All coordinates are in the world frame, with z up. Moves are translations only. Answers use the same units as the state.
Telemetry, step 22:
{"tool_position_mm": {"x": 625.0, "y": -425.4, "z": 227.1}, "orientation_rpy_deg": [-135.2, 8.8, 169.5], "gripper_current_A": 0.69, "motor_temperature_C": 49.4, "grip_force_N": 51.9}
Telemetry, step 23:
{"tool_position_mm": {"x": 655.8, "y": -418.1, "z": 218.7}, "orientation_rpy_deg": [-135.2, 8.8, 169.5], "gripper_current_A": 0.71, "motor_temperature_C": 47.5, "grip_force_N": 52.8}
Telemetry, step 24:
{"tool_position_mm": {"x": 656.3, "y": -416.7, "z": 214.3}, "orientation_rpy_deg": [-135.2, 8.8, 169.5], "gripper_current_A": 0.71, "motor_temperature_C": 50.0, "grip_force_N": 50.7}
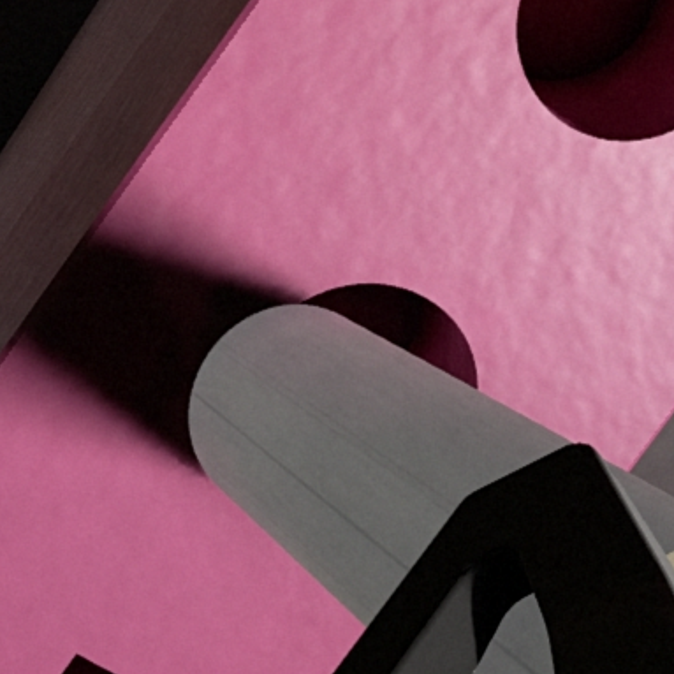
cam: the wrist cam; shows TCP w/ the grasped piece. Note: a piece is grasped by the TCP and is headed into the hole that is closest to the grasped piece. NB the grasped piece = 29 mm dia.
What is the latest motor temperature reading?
50.0 C

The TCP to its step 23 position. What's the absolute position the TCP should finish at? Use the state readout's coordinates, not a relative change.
{"x": 655.8, "y": -418.1, "z": 218.7}

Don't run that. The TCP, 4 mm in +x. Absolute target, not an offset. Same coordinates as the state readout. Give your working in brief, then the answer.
Now at {"x": 656.3, "y": -416.7, "z": 214.3}
Move by {"x": 4.0, "y": 0.0, "z": 0.0}
x: 656.3 + 4.0 = 660.3
y: -416.7 + 0.0 = -416.7
z: 214.3 + 0.0 = 214.3
Final answer: {"x": 660.3, "y": -416.7, "z": 214.3}
